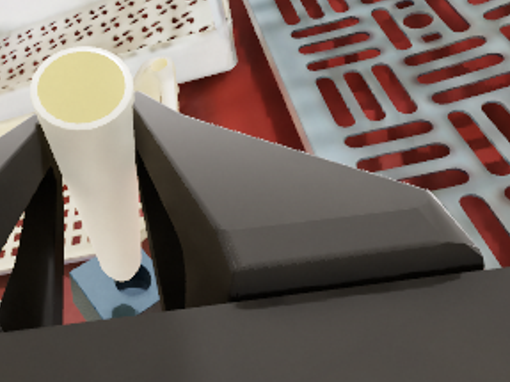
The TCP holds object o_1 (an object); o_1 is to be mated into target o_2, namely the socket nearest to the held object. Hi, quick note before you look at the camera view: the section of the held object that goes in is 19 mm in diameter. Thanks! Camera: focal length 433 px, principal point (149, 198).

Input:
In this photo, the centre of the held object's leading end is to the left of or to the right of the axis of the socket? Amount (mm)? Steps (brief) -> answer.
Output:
Leading end at (122, 266), socket at (132, 278)
Gap along the axis ≈ 28.1 mm
Pushed straight in, it lands at (120, 291)
Its miss has a component of 10.9 px to the left
Scale that way ≈ 1.81 px/mm
Offset = 10.9 / 1.81 = 6.0 mm
=> left, 6.0 mm

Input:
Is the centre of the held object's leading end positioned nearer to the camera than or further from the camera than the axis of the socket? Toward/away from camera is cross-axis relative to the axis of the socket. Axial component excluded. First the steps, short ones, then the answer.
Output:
Leading end at (122, 266), socket at (132, 278)
Gap along the axis ≈ 28.1 mm
Pushed straight in, it lands at (120, 291)
Its miss has a component of 13.0 px nearer to the camera
Scale that way ≈ 1.66 px/mm
Offset = 13.0 / 1.66 = 7.8 mm
=> nearer

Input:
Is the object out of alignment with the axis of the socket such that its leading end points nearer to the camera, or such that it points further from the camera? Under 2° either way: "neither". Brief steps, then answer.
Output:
If it were straight, the object would be seen about 28° from end-on
It's seen about 14° from end-on
Its rear end leans 28 - 14 = 14° nearer to the camera, so its leading end points further from the camera
=> further

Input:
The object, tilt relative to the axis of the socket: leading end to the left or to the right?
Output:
right
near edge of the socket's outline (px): (131, 296)
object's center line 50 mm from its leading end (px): (115, 235)
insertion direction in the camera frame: [-0.08, 0.60, 0.79]
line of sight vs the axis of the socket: 27°
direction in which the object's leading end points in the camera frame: [0.00, 0.39, 0.92]
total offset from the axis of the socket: 9.9 mm
